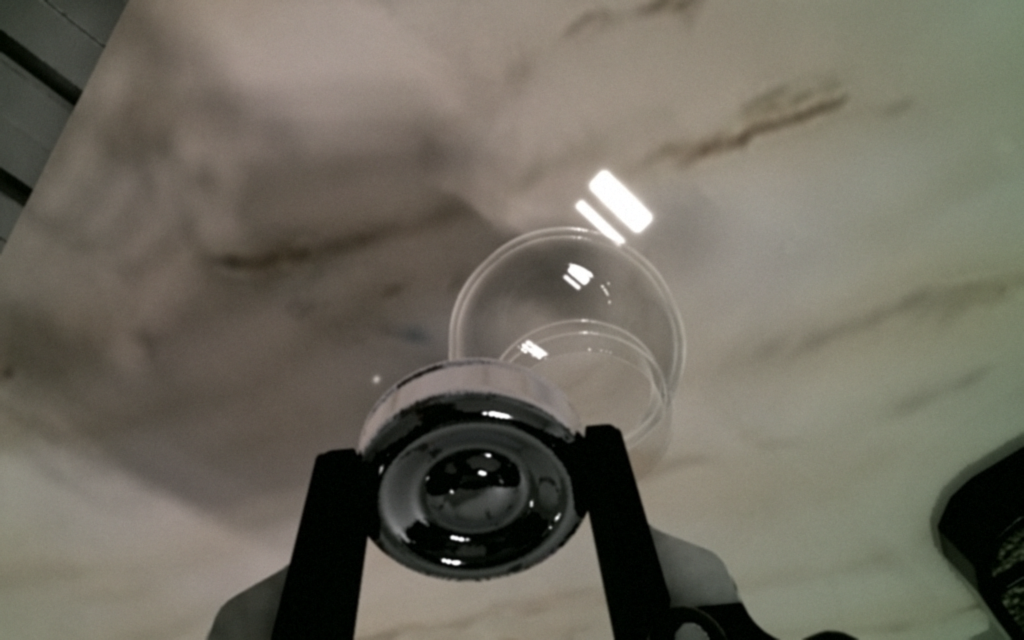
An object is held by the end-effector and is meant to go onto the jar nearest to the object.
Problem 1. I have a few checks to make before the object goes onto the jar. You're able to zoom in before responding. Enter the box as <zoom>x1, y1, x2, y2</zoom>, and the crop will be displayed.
<zoom>260, 60, 840, 640</zoom>
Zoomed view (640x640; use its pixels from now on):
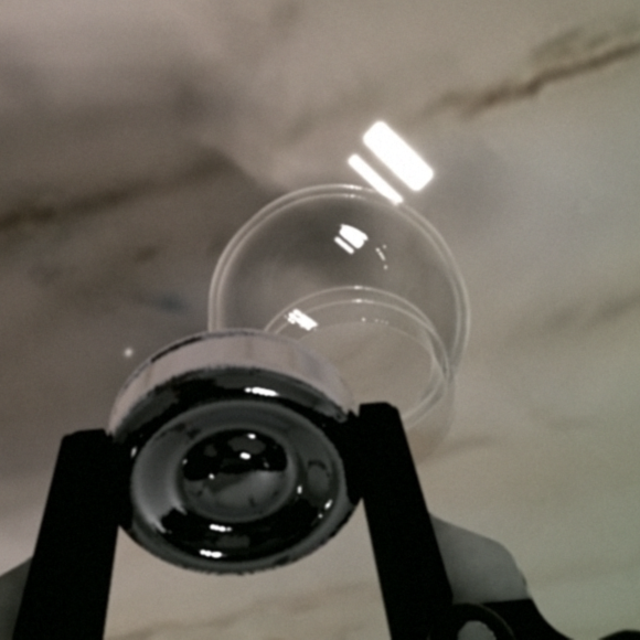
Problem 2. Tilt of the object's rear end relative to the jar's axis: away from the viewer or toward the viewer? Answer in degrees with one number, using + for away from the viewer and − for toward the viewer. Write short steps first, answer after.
If it were straight, the object would be seen about 38° from end-on
It's seen about 38° from end-on
Its rear end leans 38 - 38 = 0°
Final answer: 0
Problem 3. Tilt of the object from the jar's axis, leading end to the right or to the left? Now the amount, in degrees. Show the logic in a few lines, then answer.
Leading end at (236,437)
10 mm back along its center line: (237,469)
If it were straight, that would be at (233,469)
The difference has a component of 3.8 px to the right
At about 5.07 px/mm, that's 3.8 / 5.07 = 0.7 mm
Its rear end leans asin(0.7 / 10) = 4° that way, so its leading end points to the left
Final answer: 4 degrees left
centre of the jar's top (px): (354,408)
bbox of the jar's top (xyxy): [251, 316, 458, 488]
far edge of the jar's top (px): (354,490)
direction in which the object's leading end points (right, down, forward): [-0.08, -0.41, 0.91]
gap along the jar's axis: 10.1 mm
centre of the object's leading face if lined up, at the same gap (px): (359,436)
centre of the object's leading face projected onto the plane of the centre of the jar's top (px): (239,409)
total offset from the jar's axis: 26.2 mm
